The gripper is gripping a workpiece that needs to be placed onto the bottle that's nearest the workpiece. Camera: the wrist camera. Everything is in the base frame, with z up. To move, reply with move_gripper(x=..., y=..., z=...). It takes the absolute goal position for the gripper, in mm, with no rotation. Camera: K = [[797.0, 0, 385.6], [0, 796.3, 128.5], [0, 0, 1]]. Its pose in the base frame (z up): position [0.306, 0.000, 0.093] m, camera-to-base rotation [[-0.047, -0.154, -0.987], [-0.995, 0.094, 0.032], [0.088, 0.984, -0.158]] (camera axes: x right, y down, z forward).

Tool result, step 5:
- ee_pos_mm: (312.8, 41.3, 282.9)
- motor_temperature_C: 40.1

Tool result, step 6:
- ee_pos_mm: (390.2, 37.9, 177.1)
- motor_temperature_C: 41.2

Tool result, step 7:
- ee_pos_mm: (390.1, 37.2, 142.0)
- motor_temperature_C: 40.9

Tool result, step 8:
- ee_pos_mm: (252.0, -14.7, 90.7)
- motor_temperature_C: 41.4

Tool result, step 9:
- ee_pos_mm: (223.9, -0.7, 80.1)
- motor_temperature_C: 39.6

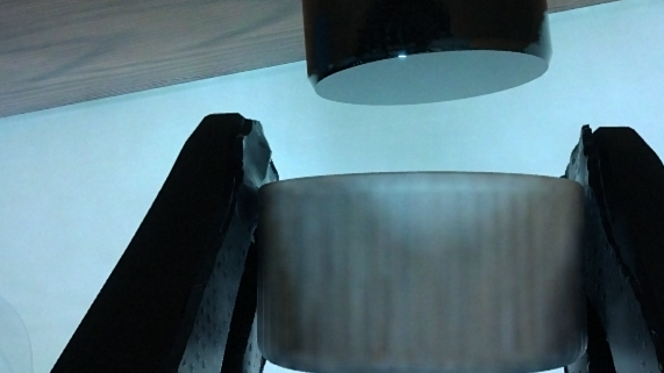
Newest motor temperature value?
39.6 C

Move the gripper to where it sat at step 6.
move_gripper(x=390.2, y=37.9, z=177.1)

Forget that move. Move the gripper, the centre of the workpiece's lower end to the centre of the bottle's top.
move_gripper(x=219.5, y=-3.0, z=68.9)

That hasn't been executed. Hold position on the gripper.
move_gripper(x=223.9, y=-0.7, z=80.1)
